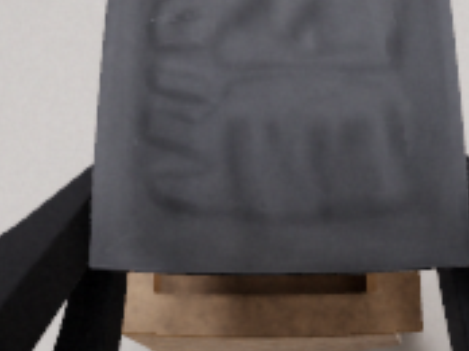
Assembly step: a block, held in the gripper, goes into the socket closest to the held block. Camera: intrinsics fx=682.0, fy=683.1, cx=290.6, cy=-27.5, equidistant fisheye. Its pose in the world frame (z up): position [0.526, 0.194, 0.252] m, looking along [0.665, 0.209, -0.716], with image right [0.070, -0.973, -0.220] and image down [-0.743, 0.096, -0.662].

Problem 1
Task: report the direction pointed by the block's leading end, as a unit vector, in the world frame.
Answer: [0.28, 0.24, -0.93]

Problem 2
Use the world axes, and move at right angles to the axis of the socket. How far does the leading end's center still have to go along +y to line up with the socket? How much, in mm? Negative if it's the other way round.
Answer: 2.5

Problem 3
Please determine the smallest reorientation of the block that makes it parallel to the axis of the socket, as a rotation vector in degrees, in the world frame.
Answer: [3, 4, 2]

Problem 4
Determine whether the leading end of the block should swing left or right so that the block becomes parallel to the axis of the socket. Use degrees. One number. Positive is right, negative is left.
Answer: -3.1

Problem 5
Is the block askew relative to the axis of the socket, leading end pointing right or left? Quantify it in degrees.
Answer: 3.1° right

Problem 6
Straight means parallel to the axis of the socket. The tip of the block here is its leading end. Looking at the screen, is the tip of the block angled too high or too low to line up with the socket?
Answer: Too high

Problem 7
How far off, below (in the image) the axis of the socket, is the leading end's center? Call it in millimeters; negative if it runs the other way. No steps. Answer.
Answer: -0.4

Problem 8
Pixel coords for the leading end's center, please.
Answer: [280, 154]

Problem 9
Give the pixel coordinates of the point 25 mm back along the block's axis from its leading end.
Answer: [280, 129]

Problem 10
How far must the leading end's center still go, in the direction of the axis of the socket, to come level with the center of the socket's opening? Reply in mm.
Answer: Hard to tell from nearly end-on: roughly 21 to 41 mm. A side view would settle it.

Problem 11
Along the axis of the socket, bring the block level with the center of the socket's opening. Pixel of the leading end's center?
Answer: [274, 187]

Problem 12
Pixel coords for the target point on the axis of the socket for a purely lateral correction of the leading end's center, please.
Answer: [268, 155]
